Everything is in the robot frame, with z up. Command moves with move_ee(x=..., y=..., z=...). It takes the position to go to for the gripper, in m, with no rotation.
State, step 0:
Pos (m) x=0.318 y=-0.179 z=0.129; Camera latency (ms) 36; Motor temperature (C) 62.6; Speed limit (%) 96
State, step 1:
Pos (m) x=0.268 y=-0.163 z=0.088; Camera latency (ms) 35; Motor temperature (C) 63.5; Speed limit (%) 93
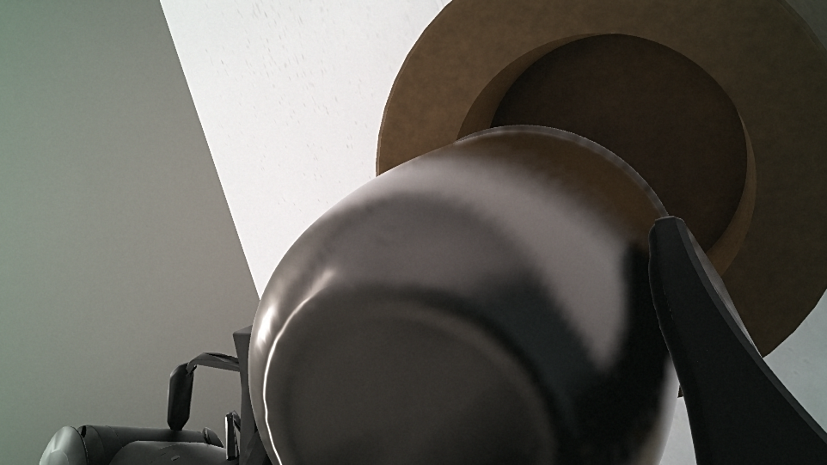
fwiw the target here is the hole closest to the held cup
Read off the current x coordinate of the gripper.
0.268
